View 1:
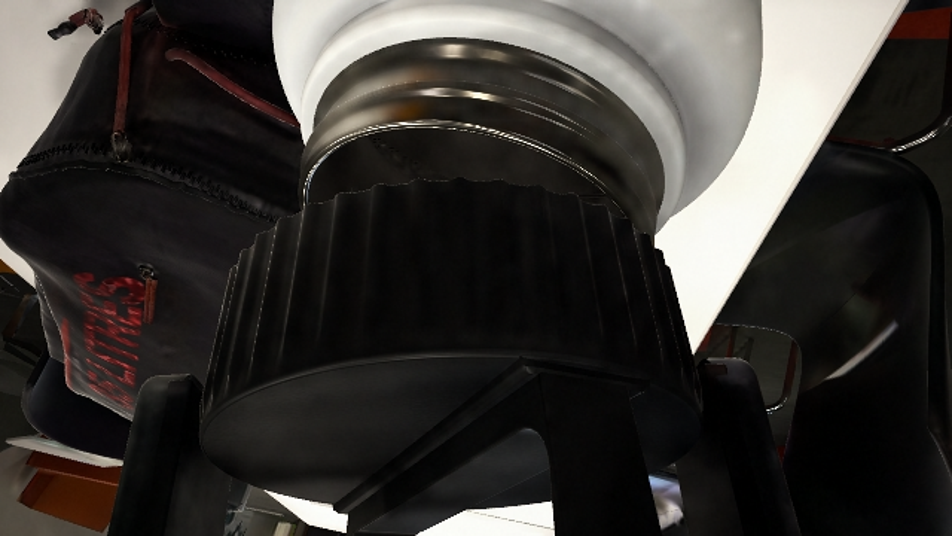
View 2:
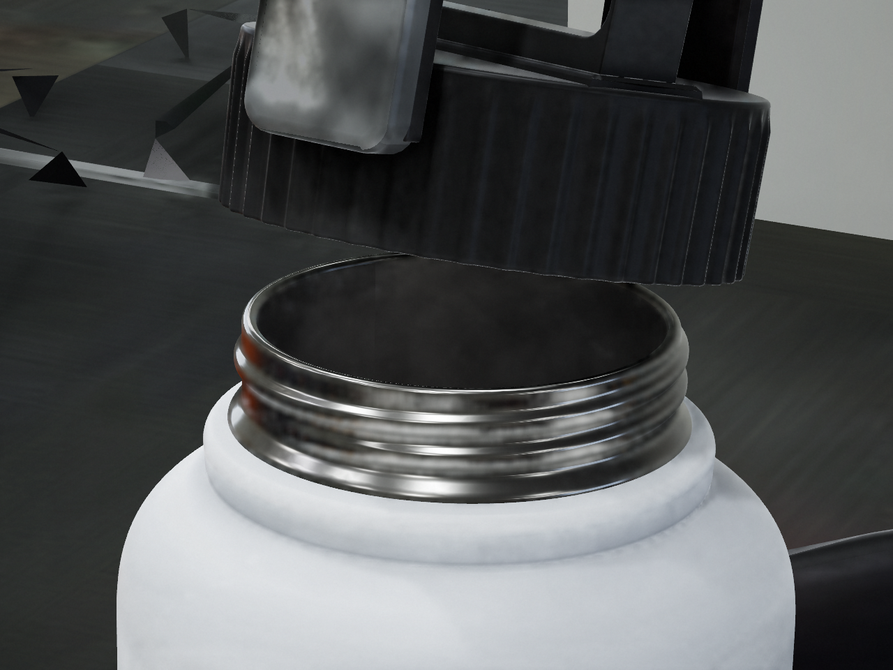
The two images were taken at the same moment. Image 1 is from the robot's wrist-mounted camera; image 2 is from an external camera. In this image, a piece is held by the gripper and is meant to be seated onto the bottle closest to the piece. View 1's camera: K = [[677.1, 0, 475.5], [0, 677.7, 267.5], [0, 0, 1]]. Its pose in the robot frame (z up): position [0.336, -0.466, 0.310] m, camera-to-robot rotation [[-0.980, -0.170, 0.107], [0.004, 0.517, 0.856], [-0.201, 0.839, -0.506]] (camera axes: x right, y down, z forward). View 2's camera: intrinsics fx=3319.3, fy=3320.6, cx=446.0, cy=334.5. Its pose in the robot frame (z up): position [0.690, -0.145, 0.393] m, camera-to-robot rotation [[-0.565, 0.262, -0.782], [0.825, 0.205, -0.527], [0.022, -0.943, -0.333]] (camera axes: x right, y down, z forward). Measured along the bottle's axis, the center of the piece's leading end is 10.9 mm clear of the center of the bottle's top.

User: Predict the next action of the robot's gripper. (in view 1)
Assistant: Swing the piece's back end 14° left and 3° to the far side, pivoting on its leading end. Move the piece 3 mm to the near side. Then guide it straight on.
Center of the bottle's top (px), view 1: (467, 246)
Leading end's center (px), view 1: (452, 312)
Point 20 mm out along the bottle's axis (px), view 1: (439, 357)
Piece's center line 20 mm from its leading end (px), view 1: (455, 435)
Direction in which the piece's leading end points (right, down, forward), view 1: [-0.04, -0.85, 0.53]
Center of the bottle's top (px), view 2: (461, 314)
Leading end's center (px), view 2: (480, 239)
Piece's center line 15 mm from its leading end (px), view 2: (498, 124)
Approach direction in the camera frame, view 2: [-0.02, 0.94, 0.33]
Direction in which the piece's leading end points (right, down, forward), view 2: [-0.15, 0.98, 0.13]
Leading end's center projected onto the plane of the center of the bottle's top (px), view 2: (478, 319)
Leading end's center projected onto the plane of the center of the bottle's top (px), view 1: (466, 255)
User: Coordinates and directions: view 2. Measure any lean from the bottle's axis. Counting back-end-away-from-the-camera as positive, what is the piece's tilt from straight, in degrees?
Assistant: 12 degrees
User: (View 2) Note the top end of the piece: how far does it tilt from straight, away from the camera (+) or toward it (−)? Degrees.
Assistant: 12°
